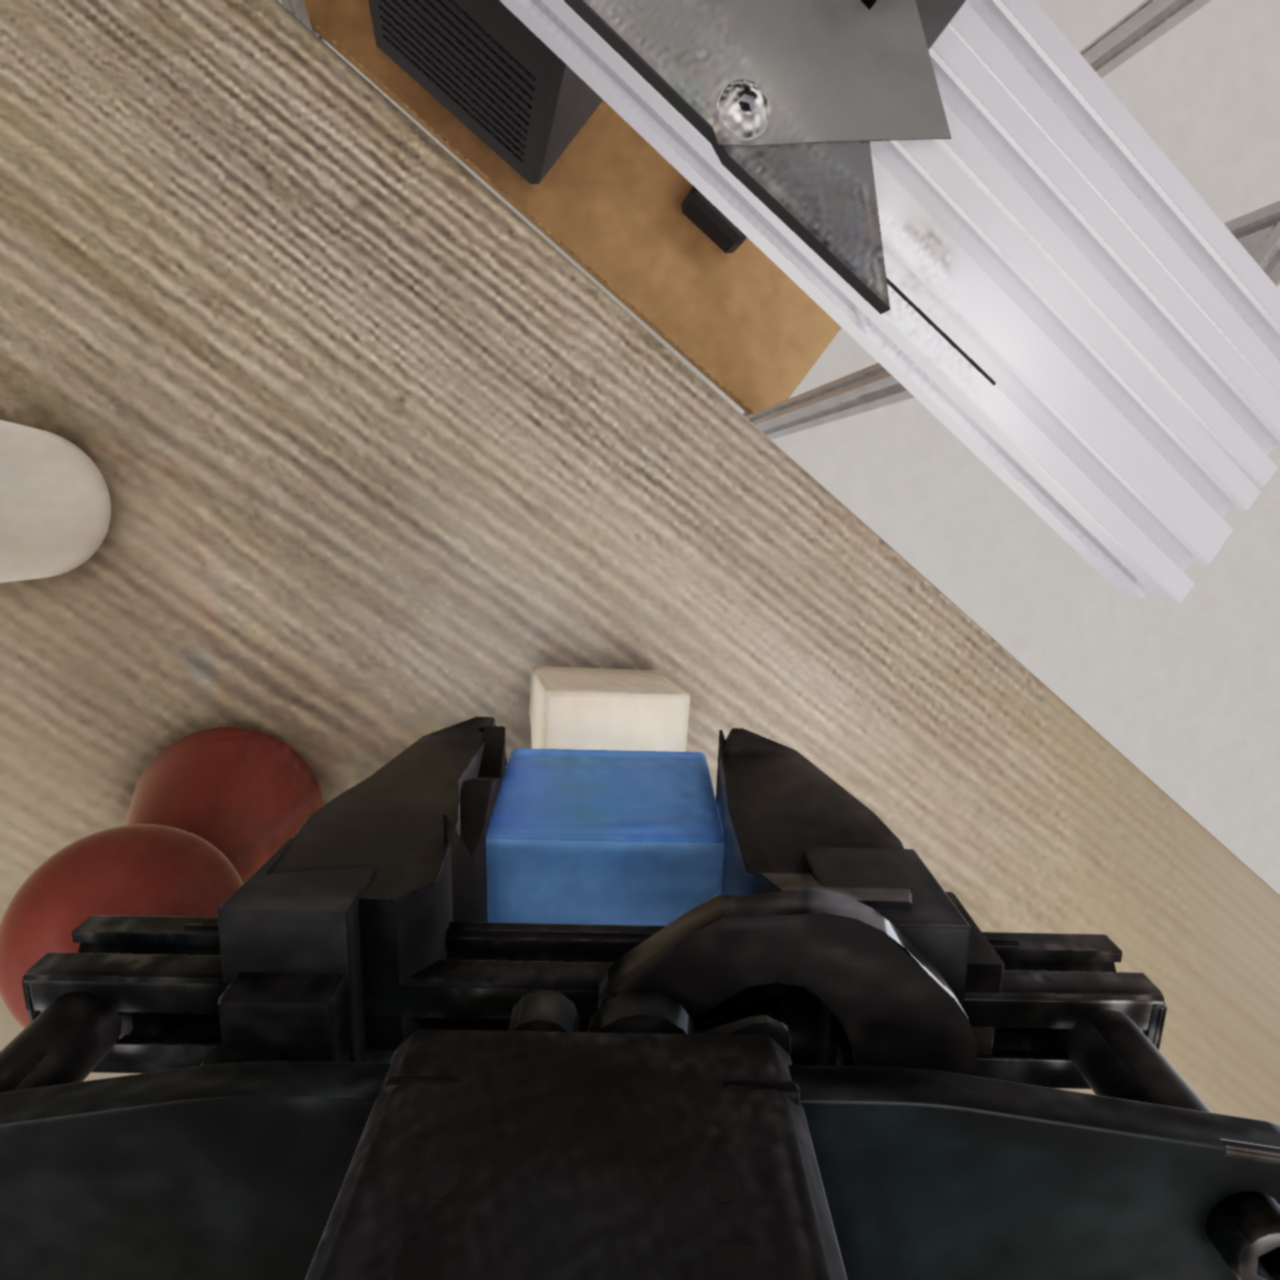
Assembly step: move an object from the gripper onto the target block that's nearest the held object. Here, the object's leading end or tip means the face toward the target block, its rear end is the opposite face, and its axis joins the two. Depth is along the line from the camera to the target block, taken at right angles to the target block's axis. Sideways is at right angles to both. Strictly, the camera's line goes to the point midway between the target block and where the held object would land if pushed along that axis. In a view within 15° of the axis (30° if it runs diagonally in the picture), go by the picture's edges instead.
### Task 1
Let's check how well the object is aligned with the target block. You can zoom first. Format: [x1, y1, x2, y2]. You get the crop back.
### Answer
[60, 430, 780, 1150]
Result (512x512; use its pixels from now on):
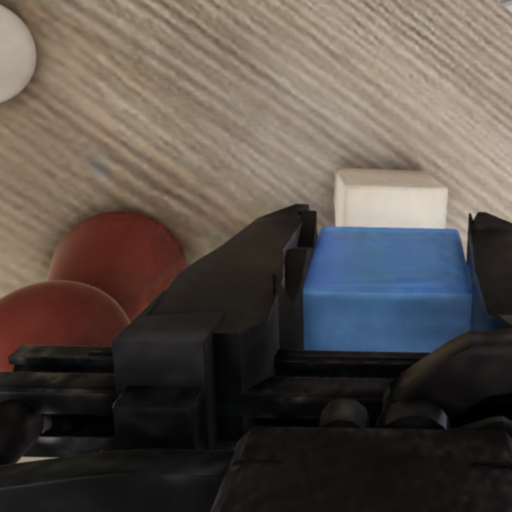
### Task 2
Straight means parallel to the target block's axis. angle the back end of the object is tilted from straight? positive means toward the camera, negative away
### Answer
-3°
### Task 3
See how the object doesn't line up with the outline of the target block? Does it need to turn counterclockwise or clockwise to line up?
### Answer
clockwise
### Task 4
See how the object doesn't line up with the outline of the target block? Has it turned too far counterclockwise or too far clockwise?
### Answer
counterclockwise
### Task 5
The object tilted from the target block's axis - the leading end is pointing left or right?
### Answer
Right
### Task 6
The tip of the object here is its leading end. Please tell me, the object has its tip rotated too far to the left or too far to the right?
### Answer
Too far to the right.
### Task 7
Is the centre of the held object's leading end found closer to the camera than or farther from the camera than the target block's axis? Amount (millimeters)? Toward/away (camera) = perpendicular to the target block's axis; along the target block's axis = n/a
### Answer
Closer, 3.0 mm
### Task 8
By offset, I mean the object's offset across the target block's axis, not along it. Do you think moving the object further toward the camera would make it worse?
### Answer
Yes
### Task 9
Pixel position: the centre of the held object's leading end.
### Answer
(388, 349)
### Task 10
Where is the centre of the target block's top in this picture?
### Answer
(390, 290)
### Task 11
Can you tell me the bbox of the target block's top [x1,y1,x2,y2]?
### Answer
[332, 183, 449, 393]
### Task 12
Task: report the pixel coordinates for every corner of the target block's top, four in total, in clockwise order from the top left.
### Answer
(343, 183), (449, 187), (434, 388), (332, 393)
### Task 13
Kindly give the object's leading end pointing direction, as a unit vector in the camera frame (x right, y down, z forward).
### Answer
[-0.01, -0.26, 0.97]
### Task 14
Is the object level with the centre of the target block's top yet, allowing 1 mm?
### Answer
No
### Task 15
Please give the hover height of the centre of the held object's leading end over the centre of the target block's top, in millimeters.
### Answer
35.9 mm
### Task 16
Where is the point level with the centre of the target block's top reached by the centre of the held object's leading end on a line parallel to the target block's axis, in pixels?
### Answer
(366, 290)
